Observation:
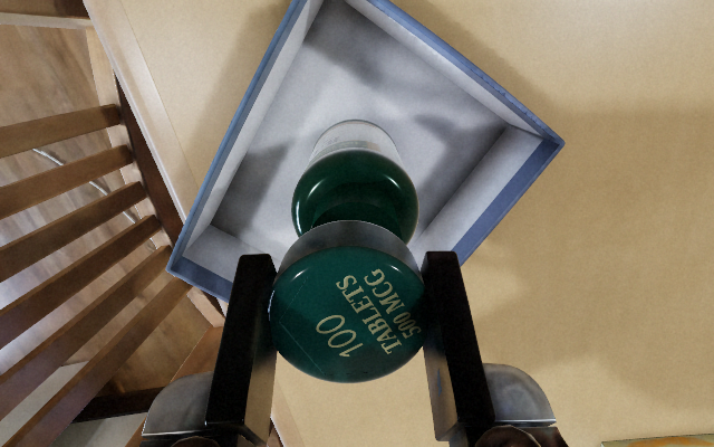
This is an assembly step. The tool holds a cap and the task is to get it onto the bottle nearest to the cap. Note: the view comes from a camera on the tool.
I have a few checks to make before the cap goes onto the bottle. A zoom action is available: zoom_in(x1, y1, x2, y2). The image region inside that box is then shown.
zoom_in(240, 170, 440, 370)
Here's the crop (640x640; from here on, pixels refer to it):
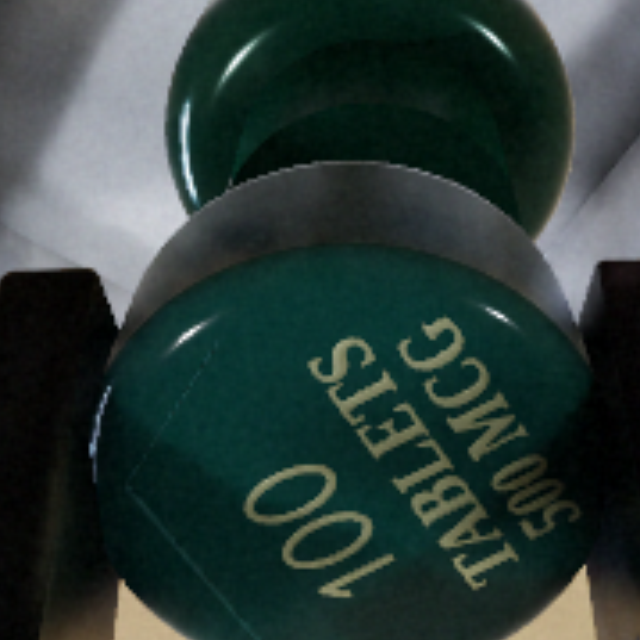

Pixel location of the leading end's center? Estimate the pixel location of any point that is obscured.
[350, 364]

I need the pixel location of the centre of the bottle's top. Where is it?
[370, 243]

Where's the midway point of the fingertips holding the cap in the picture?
[349, 320]

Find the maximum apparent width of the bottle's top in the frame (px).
303

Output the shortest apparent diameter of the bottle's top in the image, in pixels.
266

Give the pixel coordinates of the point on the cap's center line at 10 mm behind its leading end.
[349, 433]

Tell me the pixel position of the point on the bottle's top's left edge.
[218, 242]

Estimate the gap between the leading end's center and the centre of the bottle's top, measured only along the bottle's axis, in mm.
19.0

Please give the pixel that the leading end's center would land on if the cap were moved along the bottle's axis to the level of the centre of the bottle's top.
[352, 259]

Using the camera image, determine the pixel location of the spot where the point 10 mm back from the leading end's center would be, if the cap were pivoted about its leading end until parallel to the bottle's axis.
[348, 436]

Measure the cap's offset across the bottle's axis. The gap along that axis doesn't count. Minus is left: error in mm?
-1.8 mm

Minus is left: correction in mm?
1.8 mm

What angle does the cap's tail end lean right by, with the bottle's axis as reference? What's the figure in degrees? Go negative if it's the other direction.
1

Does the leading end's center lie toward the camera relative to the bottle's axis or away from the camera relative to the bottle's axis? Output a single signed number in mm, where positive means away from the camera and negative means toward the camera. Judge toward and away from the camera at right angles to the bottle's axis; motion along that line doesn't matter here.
1.9

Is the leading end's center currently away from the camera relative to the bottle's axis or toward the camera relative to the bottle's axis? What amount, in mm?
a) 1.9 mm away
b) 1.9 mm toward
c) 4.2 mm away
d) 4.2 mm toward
a

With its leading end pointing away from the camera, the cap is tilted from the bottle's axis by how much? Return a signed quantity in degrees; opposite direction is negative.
2
